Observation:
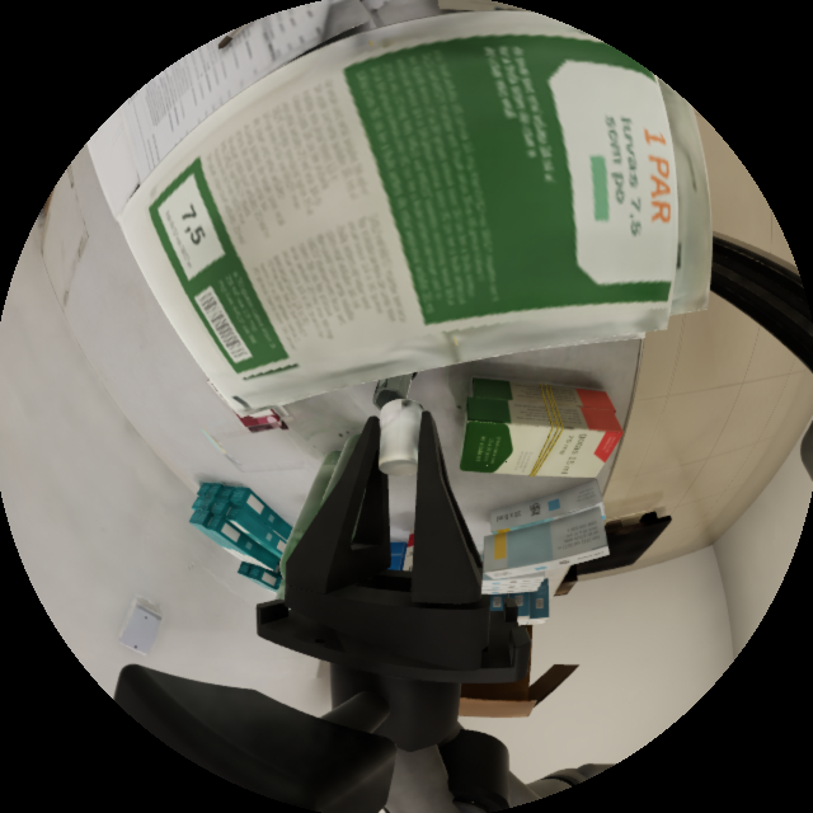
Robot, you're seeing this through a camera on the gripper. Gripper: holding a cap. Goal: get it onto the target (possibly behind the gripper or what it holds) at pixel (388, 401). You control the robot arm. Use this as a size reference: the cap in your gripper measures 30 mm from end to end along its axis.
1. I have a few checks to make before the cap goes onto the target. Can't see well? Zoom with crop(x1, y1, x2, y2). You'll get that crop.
crop(360, 380, 490, 510)
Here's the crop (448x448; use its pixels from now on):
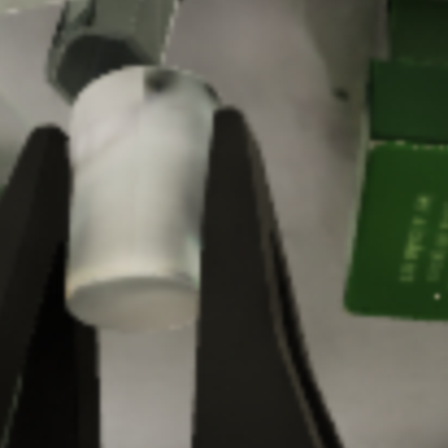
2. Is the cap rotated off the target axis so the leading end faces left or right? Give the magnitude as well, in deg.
9.8° left
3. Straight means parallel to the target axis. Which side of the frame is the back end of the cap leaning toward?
Right
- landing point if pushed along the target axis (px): [154, 82]
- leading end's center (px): [147, 110]
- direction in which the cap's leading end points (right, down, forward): [0.05, -0.80, 0.60]
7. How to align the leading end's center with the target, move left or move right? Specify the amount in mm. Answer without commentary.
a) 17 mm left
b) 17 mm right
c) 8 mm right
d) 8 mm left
d
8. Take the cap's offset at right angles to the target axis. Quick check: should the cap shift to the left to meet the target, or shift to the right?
It should shift to the left.
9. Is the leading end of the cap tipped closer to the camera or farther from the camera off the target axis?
closer
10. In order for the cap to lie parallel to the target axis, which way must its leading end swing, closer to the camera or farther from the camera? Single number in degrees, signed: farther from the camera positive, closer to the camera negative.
+10.8
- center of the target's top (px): [100, 74]
